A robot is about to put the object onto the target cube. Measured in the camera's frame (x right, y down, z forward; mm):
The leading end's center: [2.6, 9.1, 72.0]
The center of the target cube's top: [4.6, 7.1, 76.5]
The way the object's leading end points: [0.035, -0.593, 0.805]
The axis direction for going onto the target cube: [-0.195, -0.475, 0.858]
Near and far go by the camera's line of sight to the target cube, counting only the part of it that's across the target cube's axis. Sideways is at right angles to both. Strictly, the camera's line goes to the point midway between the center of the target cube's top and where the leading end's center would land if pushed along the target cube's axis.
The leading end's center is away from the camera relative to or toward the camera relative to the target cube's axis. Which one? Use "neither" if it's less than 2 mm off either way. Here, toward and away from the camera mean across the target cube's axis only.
neither

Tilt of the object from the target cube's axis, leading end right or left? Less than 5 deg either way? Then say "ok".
right

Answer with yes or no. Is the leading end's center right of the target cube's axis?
no

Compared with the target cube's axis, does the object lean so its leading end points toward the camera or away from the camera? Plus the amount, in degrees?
toward, 2.6 deg
